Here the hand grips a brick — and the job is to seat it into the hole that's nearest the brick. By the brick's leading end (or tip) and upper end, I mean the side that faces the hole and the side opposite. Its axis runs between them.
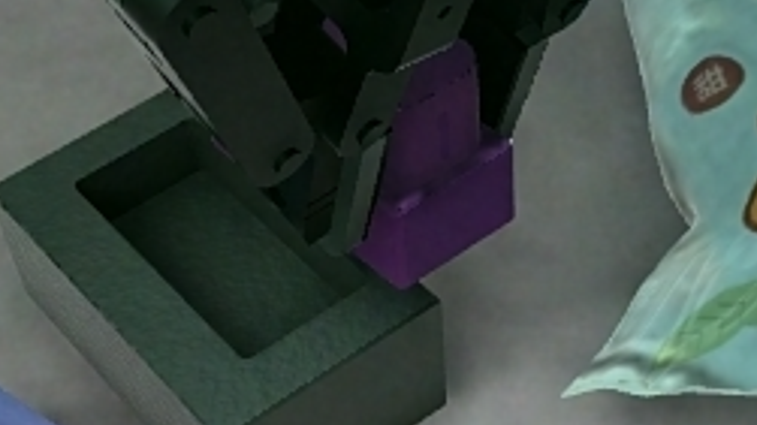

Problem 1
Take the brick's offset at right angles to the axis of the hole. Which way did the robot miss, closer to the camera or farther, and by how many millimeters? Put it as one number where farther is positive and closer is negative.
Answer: +1.9 mm
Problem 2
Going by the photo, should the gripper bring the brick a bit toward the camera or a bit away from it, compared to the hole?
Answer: A bit toward the camera, 1.9 mm.
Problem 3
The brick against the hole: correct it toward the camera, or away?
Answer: toward the camera
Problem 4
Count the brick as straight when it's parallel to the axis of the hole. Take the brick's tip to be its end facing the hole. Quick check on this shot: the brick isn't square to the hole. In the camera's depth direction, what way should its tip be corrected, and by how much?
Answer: Away from the camera, 5°
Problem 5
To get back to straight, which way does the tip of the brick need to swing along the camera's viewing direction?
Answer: Away from the camera
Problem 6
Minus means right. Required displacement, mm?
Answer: 30.4 mm
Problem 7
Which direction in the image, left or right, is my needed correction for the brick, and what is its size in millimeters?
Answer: Left, 30.4 mm
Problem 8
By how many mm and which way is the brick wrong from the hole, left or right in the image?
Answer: 30.4 mm right
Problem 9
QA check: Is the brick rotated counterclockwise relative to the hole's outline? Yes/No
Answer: Yes
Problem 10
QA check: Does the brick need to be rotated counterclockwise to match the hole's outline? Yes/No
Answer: No
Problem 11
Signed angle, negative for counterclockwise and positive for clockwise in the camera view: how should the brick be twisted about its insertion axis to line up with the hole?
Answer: 2°
